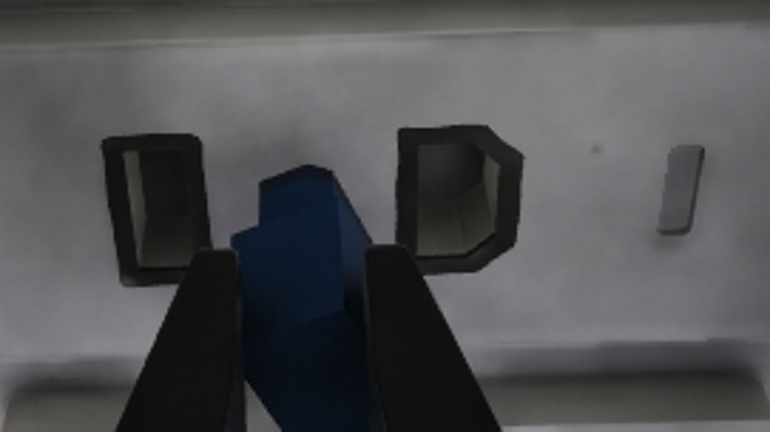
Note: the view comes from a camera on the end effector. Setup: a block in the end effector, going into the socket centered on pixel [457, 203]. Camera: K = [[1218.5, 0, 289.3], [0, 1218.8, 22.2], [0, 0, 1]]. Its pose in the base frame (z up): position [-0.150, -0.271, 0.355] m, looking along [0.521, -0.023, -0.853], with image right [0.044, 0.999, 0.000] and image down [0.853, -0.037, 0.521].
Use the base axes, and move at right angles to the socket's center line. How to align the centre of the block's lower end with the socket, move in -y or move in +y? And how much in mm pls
+y, 16.7 mm
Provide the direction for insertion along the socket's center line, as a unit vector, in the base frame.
[0.00, 0.00, -1.00]
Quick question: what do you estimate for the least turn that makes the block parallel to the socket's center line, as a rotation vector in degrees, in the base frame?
[0, 0, 0]
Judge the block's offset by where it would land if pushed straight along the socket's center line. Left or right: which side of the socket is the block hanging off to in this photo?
left
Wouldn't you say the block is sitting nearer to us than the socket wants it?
Yes
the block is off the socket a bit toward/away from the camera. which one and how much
toward, 8.5 mm
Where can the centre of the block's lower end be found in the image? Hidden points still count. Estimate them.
[322, 222]
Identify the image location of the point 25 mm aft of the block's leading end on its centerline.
[331, 394]
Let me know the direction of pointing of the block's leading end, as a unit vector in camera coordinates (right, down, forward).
[-0.01, -0.52, 0.86]
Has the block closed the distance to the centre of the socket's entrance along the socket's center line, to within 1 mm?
No
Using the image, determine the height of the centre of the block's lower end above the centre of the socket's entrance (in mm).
11.0 mm
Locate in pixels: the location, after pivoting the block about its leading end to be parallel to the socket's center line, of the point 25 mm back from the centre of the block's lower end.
[328, 395]
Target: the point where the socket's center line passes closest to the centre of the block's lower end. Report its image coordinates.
[468, 264]
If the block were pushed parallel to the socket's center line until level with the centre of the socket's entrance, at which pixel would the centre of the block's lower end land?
[320, 161]
